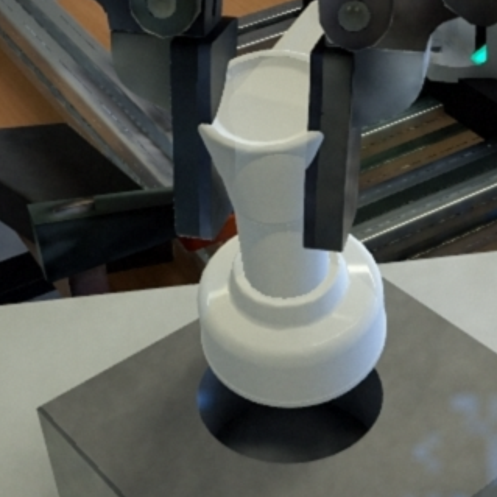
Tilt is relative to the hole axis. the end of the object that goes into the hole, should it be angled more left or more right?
left
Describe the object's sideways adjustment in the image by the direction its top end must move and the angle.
Right, 2.8°
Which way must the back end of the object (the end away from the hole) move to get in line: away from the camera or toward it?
Away from the camera
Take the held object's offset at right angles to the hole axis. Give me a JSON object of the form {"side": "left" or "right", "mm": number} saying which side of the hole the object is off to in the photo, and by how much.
{"side": "right", "mm": 1.5}
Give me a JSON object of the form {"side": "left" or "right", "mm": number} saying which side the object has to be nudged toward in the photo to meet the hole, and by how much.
{"side": "left", "mm": 1.5}
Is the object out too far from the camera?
Yes
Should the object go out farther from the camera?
No
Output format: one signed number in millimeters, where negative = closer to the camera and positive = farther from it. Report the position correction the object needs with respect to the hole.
-7.4
